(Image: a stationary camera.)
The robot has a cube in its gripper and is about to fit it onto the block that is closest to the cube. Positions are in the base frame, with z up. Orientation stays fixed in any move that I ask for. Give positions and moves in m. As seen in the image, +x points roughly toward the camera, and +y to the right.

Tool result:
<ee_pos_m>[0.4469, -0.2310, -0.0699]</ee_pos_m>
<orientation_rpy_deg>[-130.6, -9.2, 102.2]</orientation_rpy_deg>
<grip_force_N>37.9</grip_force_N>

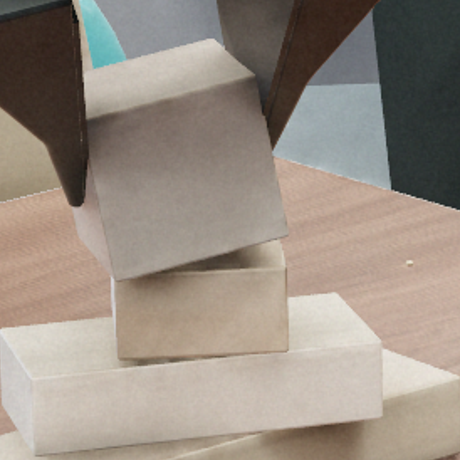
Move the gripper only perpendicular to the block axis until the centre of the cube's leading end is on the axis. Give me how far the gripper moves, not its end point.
[-0.0043, 0.0022, 0.0000]

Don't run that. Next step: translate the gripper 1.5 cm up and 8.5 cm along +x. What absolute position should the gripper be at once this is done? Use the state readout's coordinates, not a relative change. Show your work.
Now at [0.4469, -0.2310, -0.0699]
Move by [0.0850, 0.0000, 0.0150]
x: 0.4469 + 0.0850 = 0.5319
y: -0.2310 + 0.0000 = -0.2310
z: -0.0699 + 0.0150 = -0.0549
Final answer: [0.5319, -0.2310, -0.0549]

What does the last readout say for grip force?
37.9 N
